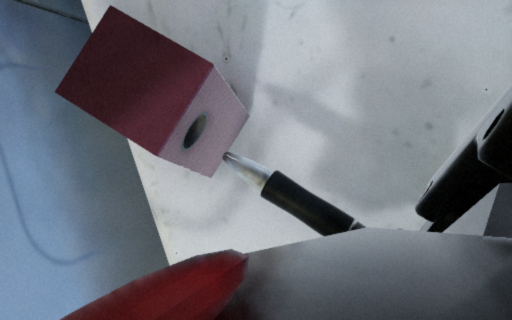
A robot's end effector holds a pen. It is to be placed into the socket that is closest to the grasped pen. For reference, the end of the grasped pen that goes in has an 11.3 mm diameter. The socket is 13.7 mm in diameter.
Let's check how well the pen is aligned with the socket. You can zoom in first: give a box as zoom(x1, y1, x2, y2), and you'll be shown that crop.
zoom(160, 60, 330, 230)
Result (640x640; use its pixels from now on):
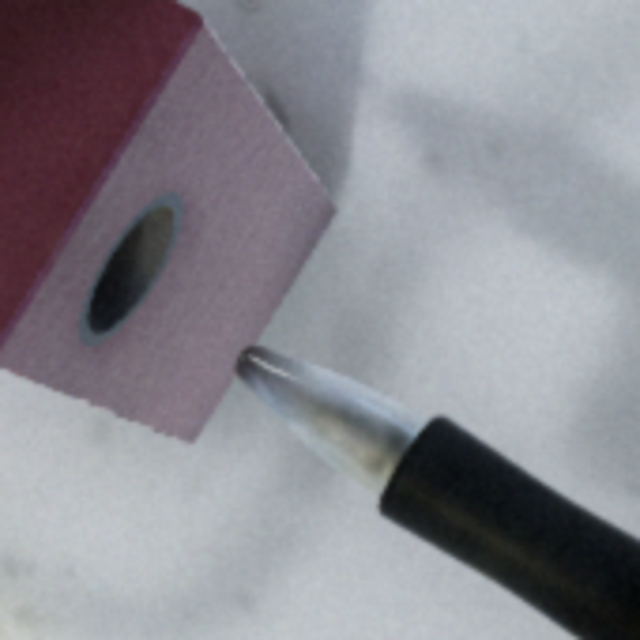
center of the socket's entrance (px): x=132, y=270
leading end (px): x=241, y=357
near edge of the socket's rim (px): x=111, y=256
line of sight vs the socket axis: 71 degrees
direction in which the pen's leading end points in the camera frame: [-0.84, -0.52, 0.18]
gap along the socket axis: 11.3 mm
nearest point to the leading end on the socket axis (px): x=232, y=331
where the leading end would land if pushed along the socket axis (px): x=145, y=298

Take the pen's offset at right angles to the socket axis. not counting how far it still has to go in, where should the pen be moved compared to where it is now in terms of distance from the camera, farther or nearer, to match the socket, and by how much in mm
nearer, 8.0 mm

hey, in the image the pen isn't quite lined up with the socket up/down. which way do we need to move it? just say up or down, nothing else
up

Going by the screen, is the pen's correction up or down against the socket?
The correction is up on the screen.
